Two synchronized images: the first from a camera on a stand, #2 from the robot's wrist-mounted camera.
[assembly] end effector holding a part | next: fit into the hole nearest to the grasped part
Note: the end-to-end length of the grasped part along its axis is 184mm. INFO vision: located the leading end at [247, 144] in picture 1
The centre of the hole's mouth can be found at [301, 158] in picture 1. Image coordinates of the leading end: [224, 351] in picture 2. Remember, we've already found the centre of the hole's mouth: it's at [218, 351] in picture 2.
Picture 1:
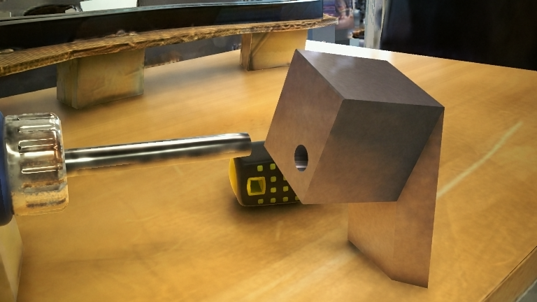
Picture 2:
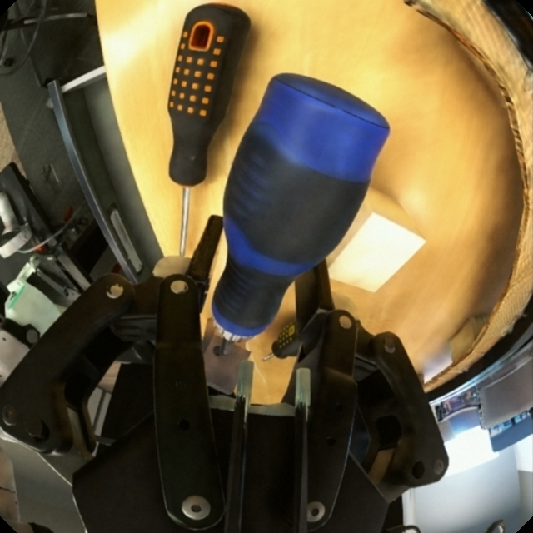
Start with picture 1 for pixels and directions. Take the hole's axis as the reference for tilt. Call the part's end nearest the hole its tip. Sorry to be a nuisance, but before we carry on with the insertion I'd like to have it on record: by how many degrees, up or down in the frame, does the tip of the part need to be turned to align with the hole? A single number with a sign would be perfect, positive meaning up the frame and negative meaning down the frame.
-6°
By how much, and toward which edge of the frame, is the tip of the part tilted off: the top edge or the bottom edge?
6° toward the top edge
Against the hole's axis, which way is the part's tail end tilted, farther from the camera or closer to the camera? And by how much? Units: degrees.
Farther, 4°
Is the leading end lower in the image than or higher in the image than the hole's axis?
Higher
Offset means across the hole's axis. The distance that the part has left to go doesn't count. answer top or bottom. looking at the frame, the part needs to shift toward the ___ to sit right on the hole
bottom
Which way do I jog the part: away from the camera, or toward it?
toward
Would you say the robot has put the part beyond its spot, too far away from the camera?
Yes
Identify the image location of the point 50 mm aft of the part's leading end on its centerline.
[87, 158]
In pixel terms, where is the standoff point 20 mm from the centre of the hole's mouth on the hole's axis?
[247, 157]
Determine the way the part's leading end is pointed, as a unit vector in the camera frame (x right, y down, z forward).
[0.91, -0.09, 0.40]
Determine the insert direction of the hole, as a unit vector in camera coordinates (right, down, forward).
[0.89, 0.02, 0.46]
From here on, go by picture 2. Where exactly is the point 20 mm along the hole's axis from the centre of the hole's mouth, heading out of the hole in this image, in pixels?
[219, 346]
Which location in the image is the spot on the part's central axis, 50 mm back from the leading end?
[235, 326]
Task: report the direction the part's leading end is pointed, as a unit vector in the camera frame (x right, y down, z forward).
[-0.28, 0.60, 0.75]
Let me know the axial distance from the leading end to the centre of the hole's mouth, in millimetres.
19 mm
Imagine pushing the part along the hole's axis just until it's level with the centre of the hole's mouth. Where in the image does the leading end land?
[222, 355]
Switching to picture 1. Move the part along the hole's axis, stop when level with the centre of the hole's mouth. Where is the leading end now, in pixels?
[296, 145]
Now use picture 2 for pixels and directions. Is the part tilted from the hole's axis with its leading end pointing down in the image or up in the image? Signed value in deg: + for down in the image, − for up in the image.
7
